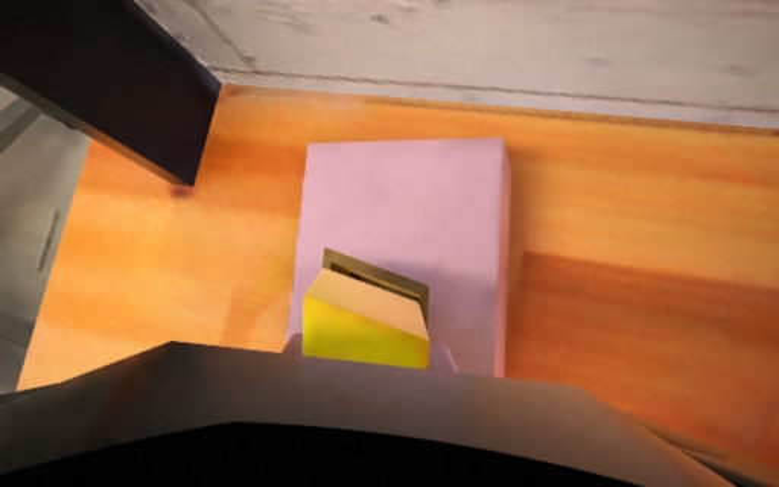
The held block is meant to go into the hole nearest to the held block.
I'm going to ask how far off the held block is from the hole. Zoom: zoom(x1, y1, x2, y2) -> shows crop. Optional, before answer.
zoom(230, 87, 630, 487)
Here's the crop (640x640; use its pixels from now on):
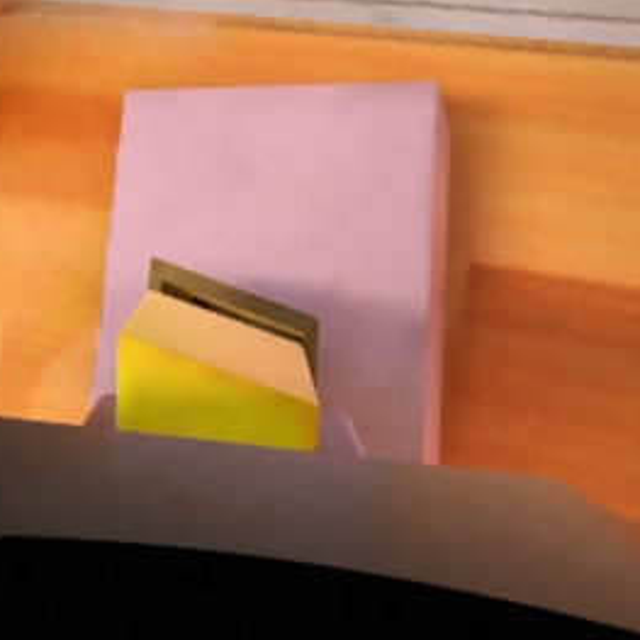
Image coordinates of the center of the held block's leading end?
[222, 425]
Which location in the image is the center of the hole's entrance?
[222, 412]
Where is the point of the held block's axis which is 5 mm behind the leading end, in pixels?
[221, 433]
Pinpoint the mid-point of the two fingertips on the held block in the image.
[219, 467]
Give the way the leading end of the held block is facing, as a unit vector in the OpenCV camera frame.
[-0.01, -0.11, 0.99]
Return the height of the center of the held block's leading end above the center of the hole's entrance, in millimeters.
11
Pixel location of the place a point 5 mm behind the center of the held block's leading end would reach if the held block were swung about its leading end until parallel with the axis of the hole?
[213, 424]
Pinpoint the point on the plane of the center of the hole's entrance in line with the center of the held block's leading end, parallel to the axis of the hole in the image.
[240, 428]
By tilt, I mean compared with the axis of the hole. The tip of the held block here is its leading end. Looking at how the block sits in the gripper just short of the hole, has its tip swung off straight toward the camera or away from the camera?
Its tip has swung 19° away from the camera.
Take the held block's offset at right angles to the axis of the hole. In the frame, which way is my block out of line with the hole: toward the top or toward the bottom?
bottom
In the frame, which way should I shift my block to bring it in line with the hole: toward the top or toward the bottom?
top
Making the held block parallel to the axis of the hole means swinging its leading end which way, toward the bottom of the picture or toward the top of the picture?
down
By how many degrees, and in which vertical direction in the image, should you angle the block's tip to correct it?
16° down
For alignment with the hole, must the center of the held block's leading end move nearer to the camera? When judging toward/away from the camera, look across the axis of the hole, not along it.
no
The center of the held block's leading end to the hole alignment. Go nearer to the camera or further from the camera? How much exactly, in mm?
4 mm further
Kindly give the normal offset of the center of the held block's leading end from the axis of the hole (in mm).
5
